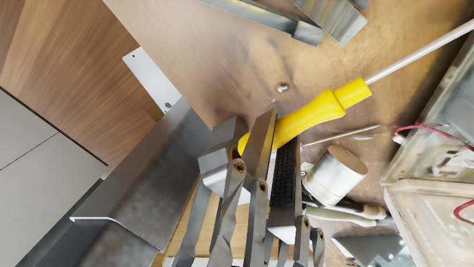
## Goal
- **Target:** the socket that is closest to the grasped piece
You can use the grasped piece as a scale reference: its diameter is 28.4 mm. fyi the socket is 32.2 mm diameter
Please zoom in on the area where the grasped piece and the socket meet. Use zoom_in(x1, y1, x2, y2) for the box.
zoom_in(190, 90, 340, 240)
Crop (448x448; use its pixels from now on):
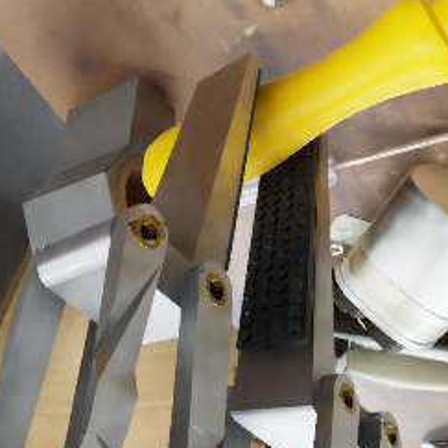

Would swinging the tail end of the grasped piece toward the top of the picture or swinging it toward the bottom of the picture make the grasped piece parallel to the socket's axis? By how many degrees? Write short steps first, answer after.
Leading end at (156, 183)
50 mm back along its center line: (269, 121)
If it were straight, that would be at (283, 138)
The difference has a component of 20.5 px toward the top of the picture
At about 3.19 px/mm, that's 20.5 / 3.19 = 6.4 mm
Its tail end leans asin(6.4 / 50) = 7° that way, so its leading end points toward the bottom of the picture
So: 7° down

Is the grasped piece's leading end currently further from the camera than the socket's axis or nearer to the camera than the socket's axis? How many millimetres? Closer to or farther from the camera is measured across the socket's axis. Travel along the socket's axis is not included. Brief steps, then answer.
Leading end at (156, 183), socket at (151, 206)
Gap along the axis ≈ 10.3 mm
Pushed straight in, it lands at (134, 190)
Its miss has a component of 11.6 px nearer to the camera
Scale that way ≈ 1.41 px/mm
Offset = 11.6 / 1.41 = 8.2 mm
So: 8.2 mm nearer

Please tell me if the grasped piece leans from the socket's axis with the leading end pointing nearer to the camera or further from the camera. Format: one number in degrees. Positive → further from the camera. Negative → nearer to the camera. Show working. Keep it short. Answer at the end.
If it were straight, the grasped piece would be seen about 59° from end-on
It's seen about 53° from end-on
Its tail end leans 59 - 53 = 6° nearer to the camera, so its leading end points further from the camera
So: 6

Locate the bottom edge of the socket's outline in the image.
(164, 247)

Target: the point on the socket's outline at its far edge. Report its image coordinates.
(170, 199)

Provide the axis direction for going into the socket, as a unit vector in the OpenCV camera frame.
[-0.80, 0.33, 0.50]

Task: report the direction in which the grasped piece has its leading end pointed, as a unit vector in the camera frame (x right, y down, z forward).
[-0.69, 0.44, 0.58]

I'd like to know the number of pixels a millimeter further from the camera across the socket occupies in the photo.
1.4

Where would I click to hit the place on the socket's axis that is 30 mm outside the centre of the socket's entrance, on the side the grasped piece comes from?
(218, 185)

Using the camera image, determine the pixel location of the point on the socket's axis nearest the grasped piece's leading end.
(173, 199)
